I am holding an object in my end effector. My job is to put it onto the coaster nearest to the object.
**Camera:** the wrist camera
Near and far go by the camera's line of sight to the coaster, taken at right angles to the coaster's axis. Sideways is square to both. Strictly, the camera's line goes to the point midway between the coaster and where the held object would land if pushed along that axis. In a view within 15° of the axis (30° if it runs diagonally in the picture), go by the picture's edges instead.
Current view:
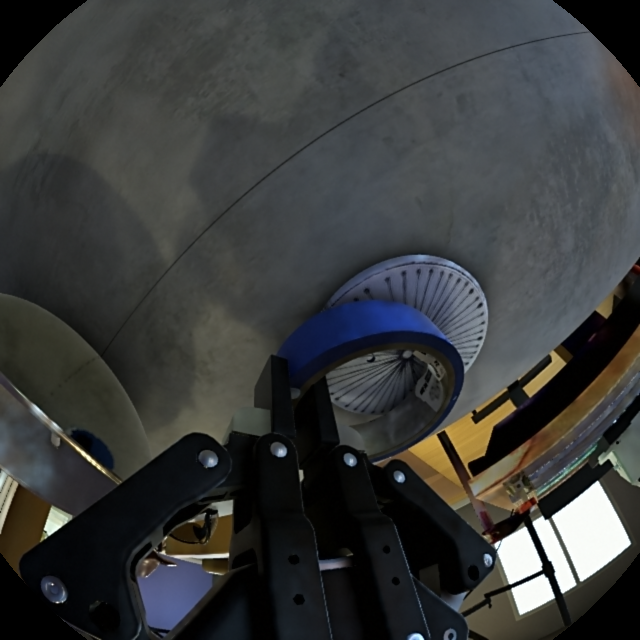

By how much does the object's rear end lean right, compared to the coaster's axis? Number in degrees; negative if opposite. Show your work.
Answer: Leading end at (359, 380)
20 mm back along its center line: (370, 409)
If it were straight, that would be at (368, 410)
The difference has a component of 2.5 px right
At about 2.12 px/mm, that's 2.5 / 2.12 = 1.2 mm
Its rear end leans asin(1.2 / 20) = 3° that way, so its leading end points left
Answer: +3

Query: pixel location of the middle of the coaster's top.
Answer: (408, 353)

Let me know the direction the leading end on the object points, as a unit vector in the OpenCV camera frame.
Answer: [-0.17, -0.50, 0.85]

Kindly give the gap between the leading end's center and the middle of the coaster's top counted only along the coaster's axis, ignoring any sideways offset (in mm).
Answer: 3.8

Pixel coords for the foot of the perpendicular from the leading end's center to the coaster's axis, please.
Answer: (411, 357)

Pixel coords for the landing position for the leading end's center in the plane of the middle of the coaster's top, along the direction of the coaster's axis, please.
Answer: (357, 376)
